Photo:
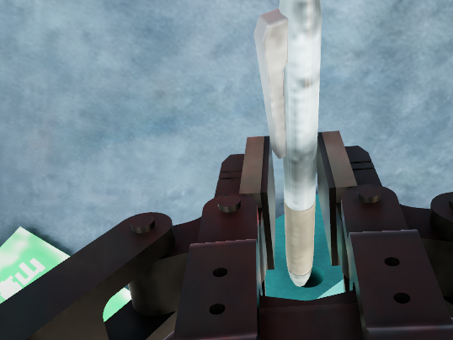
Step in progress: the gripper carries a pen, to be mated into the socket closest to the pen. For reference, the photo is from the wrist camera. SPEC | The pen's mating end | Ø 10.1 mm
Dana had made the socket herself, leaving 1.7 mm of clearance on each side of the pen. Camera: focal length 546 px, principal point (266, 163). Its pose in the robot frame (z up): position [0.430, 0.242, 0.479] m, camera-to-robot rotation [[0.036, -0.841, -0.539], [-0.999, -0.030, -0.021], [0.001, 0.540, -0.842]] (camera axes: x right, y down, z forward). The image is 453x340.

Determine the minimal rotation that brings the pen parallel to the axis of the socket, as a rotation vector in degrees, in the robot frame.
[-2, 16, 2]
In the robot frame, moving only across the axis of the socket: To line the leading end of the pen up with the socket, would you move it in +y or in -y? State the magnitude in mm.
4 mm -y
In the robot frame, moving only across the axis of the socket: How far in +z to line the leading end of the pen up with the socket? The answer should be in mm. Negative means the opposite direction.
-5
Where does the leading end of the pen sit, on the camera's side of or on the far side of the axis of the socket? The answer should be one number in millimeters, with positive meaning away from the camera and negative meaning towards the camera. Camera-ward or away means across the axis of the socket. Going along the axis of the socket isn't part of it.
-5
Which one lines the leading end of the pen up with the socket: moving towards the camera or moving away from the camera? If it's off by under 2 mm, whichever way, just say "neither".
away
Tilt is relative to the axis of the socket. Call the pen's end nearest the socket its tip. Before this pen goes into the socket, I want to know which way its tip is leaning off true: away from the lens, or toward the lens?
Away from the lens
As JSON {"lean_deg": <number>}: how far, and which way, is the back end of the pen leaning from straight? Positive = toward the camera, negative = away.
{"lean_deg": 16}
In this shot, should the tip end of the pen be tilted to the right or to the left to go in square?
It should be tilted to the right.
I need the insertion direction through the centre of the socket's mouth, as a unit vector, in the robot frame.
[-0.99, -0.12, 0.00]
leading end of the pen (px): (299, 281)
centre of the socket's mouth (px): (307, 275)
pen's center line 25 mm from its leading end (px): (299, 248)
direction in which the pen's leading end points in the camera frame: [0.04, 0.65, 0.76]
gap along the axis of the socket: 2 mm
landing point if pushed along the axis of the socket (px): (299, 285)
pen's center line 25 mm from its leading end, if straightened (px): (296, 233)
